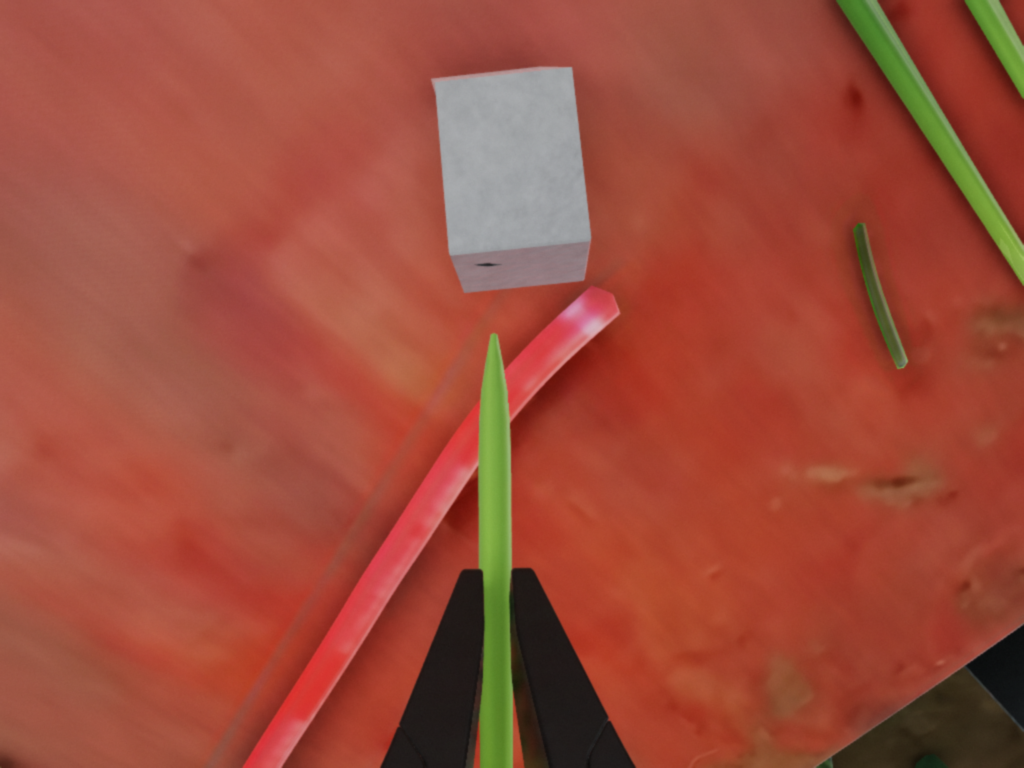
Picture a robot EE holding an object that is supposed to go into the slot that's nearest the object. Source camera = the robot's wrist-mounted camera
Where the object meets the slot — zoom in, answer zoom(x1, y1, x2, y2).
zoom(400, 210, 660, 470)
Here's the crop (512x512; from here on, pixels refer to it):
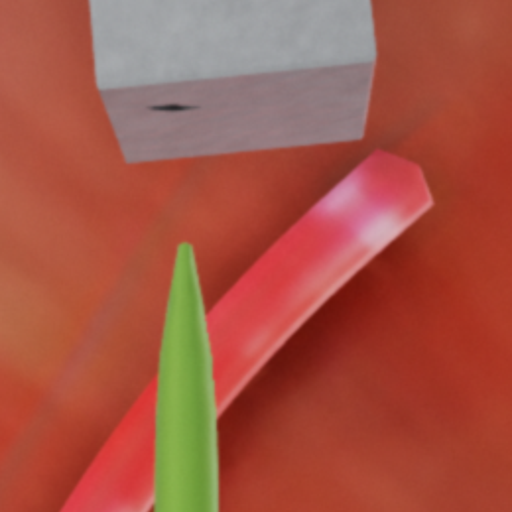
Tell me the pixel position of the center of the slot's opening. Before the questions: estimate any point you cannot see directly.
[172, 107]
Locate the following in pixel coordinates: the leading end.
[185, 242]
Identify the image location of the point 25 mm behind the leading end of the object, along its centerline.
[186, 477]
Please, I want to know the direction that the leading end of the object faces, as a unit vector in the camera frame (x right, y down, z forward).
[-0.01, -0.98, 0.20]
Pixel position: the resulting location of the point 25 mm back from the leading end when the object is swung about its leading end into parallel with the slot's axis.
[206, 477]
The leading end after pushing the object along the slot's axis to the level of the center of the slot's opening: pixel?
[172, 100]
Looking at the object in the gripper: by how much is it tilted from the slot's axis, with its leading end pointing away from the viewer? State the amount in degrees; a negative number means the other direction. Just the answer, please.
2
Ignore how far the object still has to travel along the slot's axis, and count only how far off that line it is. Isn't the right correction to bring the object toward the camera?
No
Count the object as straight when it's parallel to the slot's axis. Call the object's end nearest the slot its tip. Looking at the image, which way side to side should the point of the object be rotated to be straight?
Left
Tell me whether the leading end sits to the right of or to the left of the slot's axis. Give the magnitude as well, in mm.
0 mm
